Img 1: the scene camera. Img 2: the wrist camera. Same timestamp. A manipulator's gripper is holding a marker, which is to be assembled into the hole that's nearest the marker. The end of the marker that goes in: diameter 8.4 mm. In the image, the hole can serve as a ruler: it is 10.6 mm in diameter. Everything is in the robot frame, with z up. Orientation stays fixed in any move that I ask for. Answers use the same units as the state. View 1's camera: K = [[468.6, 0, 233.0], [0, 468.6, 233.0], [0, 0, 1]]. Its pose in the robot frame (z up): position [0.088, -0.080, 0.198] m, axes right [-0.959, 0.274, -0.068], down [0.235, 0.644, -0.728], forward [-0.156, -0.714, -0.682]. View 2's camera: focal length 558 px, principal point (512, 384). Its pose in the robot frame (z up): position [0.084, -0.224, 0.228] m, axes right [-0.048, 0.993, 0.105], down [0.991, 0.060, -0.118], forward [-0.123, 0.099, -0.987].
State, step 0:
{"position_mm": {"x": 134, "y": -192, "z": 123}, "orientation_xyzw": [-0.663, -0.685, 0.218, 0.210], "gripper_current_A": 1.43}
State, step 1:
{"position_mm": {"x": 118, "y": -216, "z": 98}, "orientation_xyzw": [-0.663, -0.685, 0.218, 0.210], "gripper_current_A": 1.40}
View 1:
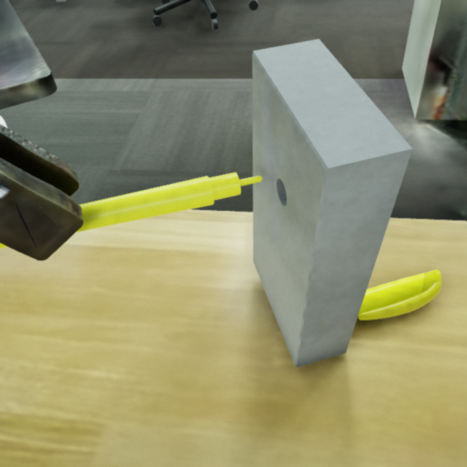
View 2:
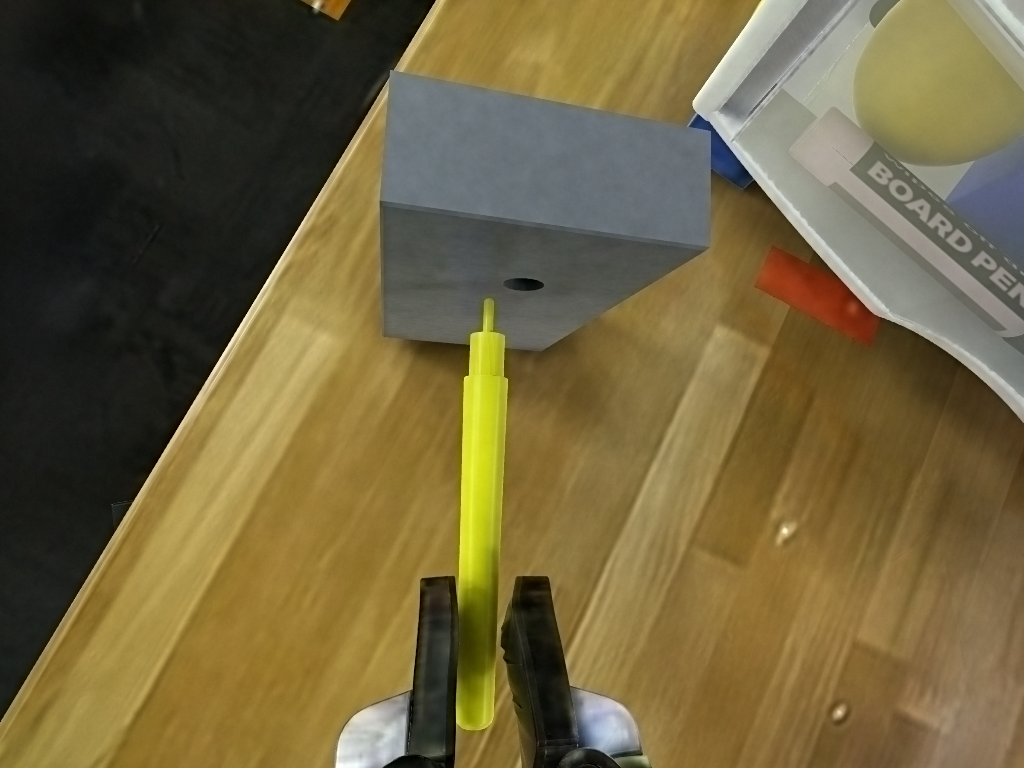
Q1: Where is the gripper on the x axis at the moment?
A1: 118
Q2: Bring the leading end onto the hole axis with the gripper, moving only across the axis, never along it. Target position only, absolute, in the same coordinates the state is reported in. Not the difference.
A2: {"x": 118, "y": -207, "z": 96}
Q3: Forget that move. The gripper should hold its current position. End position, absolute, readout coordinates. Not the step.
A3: {"x": 118, "y": -216, "z": 98}
